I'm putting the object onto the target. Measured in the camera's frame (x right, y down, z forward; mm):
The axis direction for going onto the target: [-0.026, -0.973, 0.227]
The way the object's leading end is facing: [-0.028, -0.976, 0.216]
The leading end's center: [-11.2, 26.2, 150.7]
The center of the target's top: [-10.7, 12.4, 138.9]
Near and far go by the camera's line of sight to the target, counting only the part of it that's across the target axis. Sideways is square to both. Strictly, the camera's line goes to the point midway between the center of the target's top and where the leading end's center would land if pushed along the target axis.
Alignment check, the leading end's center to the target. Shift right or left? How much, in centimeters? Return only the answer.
left, 0.03 cm
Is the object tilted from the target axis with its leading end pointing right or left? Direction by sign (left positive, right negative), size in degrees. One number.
0
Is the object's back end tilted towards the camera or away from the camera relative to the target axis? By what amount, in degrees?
away, 1°
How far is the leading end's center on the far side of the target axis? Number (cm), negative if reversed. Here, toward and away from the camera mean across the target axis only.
1.47
